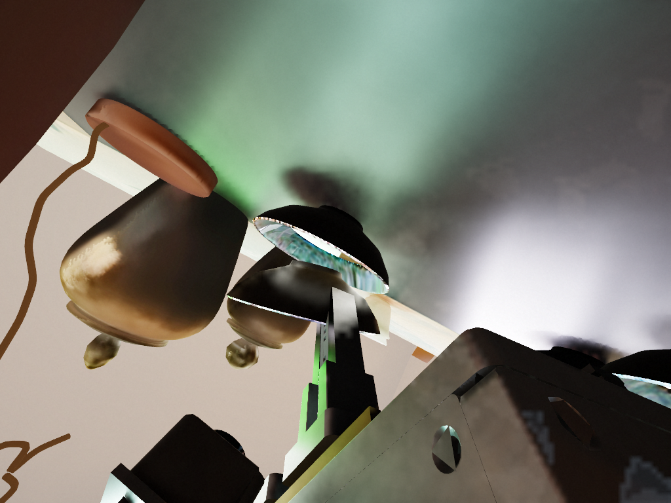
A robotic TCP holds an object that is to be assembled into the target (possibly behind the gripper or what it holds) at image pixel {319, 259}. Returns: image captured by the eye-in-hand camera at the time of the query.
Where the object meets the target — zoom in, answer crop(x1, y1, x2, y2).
crop(200, 120, 450, 370)
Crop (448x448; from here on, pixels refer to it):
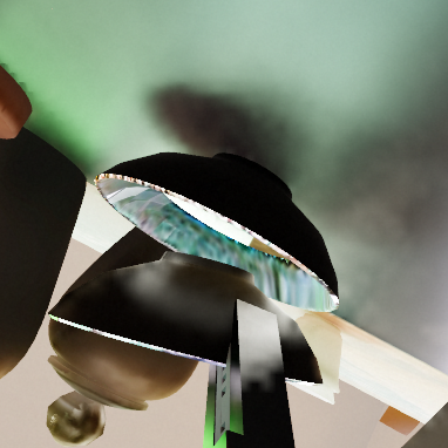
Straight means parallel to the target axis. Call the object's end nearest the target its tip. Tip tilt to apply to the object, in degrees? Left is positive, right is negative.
-13°
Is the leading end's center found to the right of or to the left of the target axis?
right
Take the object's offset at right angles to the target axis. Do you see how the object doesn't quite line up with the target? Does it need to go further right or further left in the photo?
It needs to go further left.
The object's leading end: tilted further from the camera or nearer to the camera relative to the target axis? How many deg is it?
nearer, 3°
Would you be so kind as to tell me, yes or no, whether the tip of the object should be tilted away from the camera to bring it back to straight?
Yes
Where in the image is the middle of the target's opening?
(214, 249)
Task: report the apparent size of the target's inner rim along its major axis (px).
260 px
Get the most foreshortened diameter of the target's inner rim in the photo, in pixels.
50 px
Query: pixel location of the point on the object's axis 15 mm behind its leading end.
(197, 310)
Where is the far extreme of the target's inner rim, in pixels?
(205, 266)
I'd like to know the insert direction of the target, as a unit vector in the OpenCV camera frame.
[0.45, -0.86, 0.23]
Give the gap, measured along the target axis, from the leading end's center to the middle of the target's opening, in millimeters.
5 mm
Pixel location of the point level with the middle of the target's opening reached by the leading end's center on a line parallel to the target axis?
(216, 251)
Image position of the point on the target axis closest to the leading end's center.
(207, 263)
